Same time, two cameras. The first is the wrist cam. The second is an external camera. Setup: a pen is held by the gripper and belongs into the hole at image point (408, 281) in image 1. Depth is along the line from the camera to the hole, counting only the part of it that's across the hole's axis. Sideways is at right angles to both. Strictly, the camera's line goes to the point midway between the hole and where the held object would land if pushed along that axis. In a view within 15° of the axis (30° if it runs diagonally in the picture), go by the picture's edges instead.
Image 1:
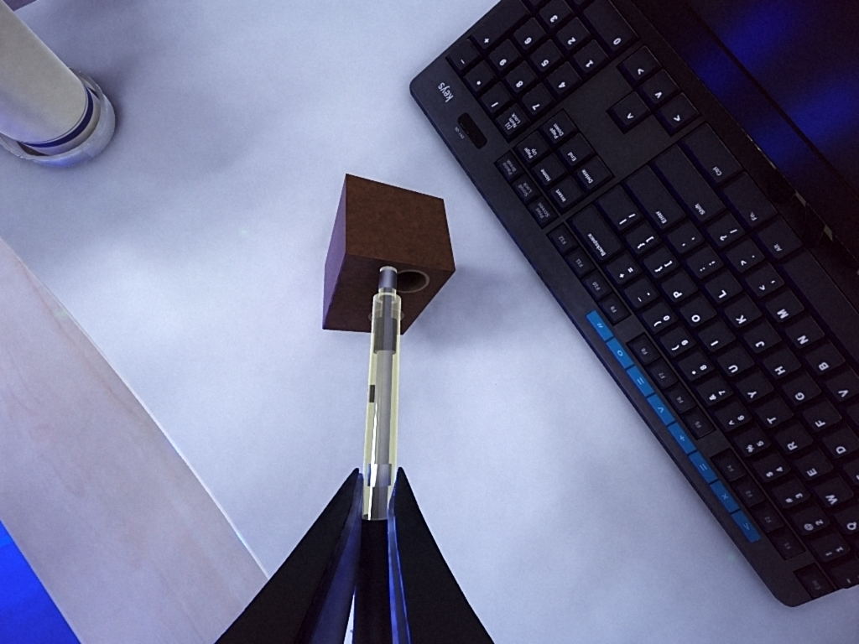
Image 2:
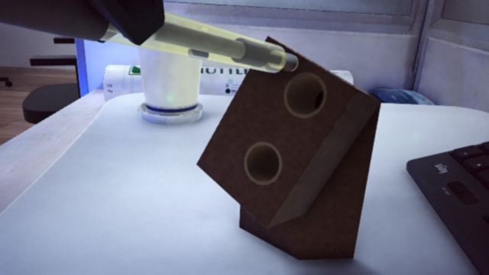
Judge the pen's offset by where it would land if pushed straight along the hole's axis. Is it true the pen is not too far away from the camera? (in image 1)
Yes
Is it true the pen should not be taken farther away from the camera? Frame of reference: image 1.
No
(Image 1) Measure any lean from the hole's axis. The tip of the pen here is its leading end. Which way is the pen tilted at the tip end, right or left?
Right
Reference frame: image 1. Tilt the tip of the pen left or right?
Left
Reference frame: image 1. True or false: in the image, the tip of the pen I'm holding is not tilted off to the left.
True
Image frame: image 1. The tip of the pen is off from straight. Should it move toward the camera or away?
away
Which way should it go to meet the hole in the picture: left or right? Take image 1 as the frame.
Right
